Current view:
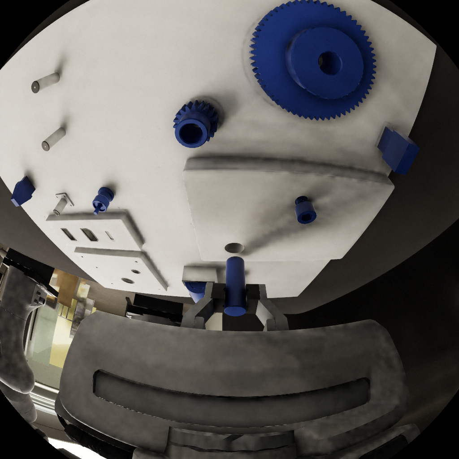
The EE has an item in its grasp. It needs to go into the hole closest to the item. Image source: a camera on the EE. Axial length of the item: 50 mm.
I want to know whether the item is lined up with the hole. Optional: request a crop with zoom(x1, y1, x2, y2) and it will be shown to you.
zoom(170, 220, 300, 350)
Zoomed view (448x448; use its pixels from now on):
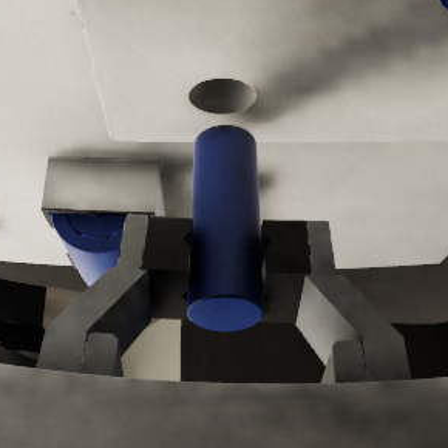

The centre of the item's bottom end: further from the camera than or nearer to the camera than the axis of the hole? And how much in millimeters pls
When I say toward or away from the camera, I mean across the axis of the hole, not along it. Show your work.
Leading end at [225, 145], hole at [222, 97]
Gap along the axis ≈ 8.4 mm
Pushed straight in, it lands at [225, 117]
Its miss has a component of 20.5 px further from the camera
Scale that way ≈ 2.0 px/mm
Offset = 20.5 / 2.0 = 10.2 mm
Answer: 10.2 mm further

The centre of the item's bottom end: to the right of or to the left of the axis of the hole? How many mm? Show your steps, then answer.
Leading end at [225, 145], hole at [222, 97]
Gap along the axis ≈ 8.4 mm
Pushed straight in, it lands at [225, 117]
Its miss has a component of 2.7 px to the right
Scale that way ≈ 3.86 px/mm
Offset = 2.7 / 3.86 = 0.7 mm
Answer: 0.7 mm right

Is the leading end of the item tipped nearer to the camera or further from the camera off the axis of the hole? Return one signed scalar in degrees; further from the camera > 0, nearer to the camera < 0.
15

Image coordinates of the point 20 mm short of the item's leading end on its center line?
[225, 206]

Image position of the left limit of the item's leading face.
[193, 145]

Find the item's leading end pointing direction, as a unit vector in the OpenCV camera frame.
[0.02, -0.60, 0.80]

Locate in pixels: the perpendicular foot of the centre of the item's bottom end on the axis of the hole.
[222, 126]

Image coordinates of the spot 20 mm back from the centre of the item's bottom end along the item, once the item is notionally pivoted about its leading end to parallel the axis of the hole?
[225, 217]
